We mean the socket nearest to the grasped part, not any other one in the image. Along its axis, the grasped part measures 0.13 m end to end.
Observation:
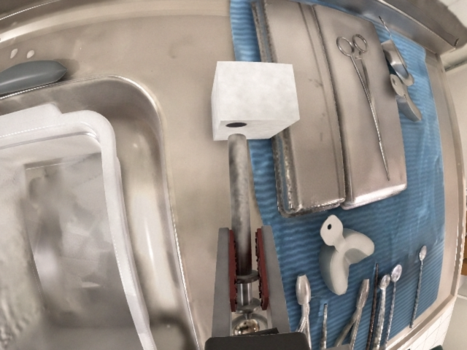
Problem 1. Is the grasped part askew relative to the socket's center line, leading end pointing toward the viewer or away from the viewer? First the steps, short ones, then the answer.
If it were straight, the grasped part would be seen about 79° from end-on
It's seen about 74° from end-on
Its back end leans 79 - 74 = 5° toward the viewer, so its leading end points away from the viewer
Answer: Away
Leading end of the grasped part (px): (236, 135)
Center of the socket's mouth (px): (236, 125)
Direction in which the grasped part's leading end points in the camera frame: [-0.06, -0.99, 0.11]
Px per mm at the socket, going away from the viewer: 0.4
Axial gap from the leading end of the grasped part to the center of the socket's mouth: 7.6 mm
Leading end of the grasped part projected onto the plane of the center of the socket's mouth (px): (235, 121)
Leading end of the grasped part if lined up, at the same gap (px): (237, 137)
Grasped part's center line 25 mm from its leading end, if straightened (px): (239, 180)
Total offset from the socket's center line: 8.2 mm
